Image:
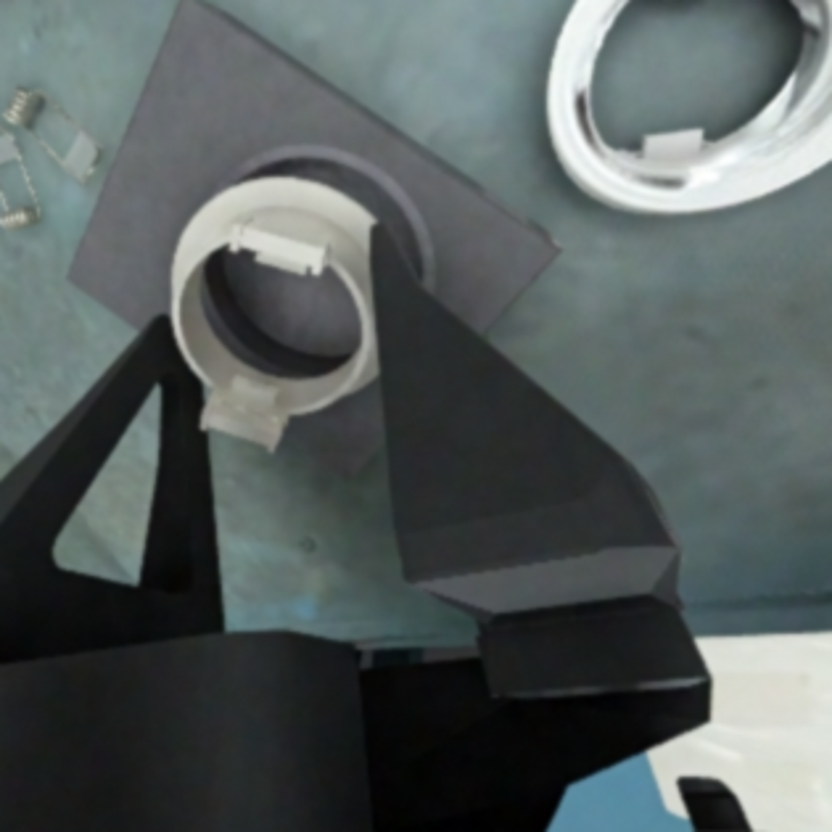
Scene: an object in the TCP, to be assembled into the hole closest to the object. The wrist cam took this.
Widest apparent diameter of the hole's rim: 228 px
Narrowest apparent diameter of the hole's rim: 209 px
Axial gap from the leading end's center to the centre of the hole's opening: 15 mm
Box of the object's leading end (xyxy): [174, 177, 409, 400]
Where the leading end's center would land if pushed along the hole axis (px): [302, 281]
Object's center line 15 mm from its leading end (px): [271, 323]
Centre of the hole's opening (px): [306, 273]

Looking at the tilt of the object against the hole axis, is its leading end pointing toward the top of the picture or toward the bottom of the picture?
Up

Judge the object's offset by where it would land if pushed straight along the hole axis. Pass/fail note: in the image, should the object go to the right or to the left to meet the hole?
To the right

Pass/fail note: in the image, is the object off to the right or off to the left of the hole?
Off to the left

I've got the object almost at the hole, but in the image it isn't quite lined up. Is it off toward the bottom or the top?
bottom

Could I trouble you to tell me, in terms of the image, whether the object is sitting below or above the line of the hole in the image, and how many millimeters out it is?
Below, 2 mm

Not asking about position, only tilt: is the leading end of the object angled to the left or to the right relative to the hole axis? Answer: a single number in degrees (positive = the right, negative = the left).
-4
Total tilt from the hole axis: 5°
